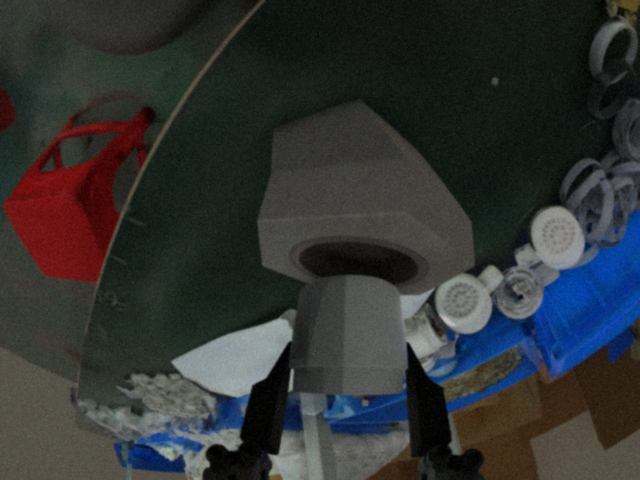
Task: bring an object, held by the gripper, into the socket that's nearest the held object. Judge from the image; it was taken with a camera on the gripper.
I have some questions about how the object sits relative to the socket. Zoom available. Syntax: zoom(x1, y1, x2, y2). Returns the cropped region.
zoom(210, 210, 480, 480)
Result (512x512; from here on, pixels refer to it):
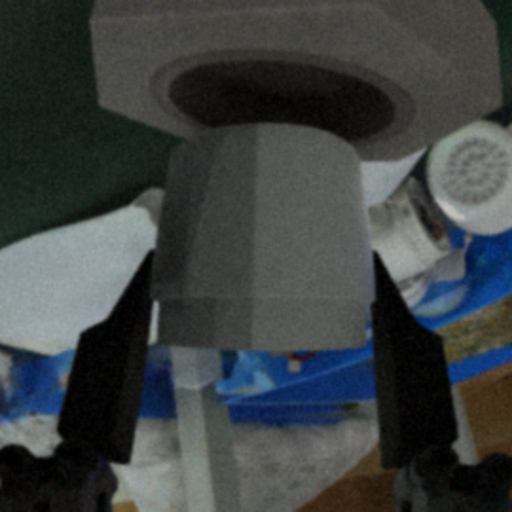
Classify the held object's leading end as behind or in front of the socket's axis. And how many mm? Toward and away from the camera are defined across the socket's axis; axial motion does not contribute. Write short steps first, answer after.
Leading end at [264, 153], socket at [281, 110]
Gap along the axis ≈ 5.6 mm
Pushed straight in, it lands at [267, 135]
Its miss has a component of 26.8 px away from the viewer
Scale that way ≈ 1.17 px/mm
Offset = 26.8 / 1.17 = 22.9 mm
=> behind, 22.9 mm
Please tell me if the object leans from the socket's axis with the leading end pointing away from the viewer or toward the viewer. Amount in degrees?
away, 4 degrees
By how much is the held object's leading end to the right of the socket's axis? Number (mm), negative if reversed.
-3.0
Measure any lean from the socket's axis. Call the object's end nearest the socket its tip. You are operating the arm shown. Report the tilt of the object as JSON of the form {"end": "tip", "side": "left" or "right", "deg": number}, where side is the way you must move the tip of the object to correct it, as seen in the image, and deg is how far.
{"end": "tip", "side": "right", "deg": 6}
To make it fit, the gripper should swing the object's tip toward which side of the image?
Right
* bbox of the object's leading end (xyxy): [176, 119, 353, 179]
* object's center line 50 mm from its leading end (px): [261, 328]
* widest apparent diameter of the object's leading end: 177 px
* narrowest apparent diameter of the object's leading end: 60 px
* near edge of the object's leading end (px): [267, 119]
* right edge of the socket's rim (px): [392, 121]
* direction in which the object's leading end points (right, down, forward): [0.05, -0.87, 0.49]
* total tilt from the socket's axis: 8 degrees
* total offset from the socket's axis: 23.1 mm
